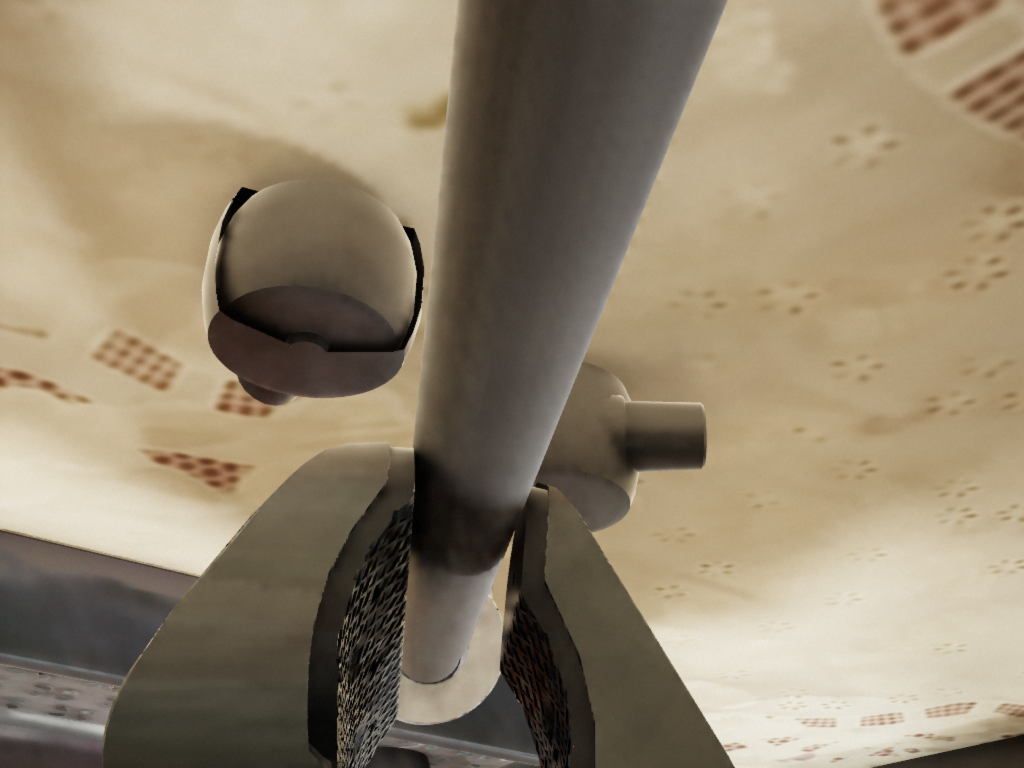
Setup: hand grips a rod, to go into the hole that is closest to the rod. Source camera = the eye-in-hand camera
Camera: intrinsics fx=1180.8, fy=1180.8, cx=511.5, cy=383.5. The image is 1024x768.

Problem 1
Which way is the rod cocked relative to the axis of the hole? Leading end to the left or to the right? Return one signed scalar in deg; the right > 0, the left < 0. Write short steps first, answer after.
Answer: Leading end at (428, 649)
50 mm back along its center line: (443, 587)
If it were straight, that would be at (437, 628)
The difference has a component of 5.6 px to the right
At about 6.52 px/mm, that's 5.6 / 6.52 = 0.9 mm
Its rear end leans asin(0.9 / 50) = 1° that way, so its leading end points to the left
Answer: -1

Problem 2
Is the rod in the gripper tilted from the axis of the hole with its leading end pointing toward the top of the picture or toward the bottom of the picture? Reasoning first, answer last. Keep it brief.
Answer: Leading end at (428, 649)
50 mm back along its center line: (443, 587)
If it were straight, that would be at (437, 628)
The difference has a component of 41.0 px toward the top of the picture
At about 6.6 px/mm, that's 41.0 / 6.6 = 6.2 mm
Its rear end leans asin(6.2 / 50) = 7° that way, so its leading end points toward the bottom of the picture
Answer: down

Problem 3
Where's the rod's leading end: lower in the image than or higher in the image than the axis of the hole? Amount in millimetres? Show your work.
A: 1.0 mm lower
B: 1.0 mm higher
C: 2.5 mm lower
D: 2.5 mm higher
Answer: Leading end at (428, 649), hole at (429, 643)
Gap along the axis ≈ 19.7 mm
Pushed straight in, it lands at (425, 655)
Its miss has a component of 12.3 px toward the bottom of the picture
Scale that way ≈ 4.89 px/mm
Offset = 12.3 / 4.89 = 2.5 mm
Answer: C
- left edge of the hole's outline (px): (388, 643)
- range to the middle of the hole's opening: 25.4 cm
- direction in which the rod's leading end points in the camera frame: [-0.11, 0.40, 0.91]
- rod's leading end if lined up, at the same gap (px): (432, 636)
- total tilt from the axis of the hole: 7 deg
